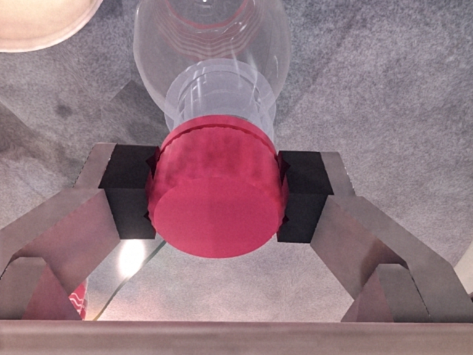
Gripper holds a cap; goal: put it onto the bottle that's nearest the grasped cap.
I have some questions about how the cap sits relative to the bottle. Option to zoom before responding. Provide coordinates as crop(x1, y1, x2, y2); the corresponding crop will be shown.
crop(130, 30, 330, 230)
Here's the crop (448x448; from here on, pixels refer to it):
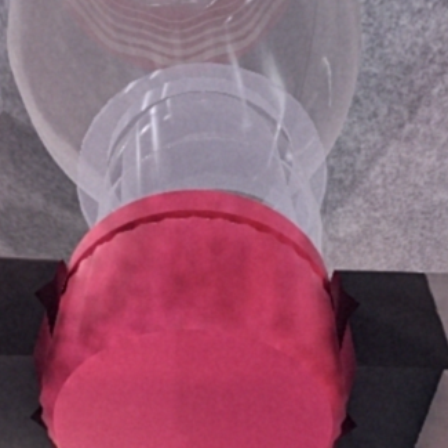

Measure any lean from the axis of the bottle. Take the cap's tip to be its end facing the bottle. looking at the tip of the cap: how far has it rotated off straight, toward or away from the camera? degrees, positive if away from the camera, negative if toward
+1.6°

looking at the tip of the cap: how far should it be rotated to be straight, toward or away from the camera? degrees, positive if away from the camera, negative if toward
-1.6°

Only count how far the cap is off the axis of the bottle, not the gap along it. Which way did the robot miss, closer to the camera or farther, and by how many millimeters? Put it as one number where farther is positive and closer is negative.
+4 mm

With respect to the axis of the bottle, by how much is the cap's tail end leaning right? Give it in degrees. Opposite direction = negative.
-4.4

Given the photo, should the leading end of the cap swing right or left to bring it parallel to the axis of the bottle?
Left

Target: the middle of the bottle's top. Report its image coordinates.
[212, 269]

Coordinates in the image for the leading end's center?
[198, 305]

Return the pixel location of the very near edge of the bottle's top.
[204, 172]

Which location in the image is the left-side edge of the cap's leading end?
[67, 311]

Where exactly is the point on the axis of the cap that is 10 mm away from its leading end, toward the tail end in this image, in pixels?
[196, 365]

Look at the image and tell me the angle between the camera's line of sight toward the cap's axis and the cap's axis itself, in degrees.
40.0°

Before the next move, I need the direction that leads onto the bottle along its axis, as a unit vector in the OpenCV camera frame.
[-0.10, -0.68, 0.72]

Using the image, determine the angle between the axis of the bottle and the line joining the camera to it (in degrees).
38.5°

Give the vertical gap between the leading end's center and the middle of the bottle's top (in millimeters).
1 mm
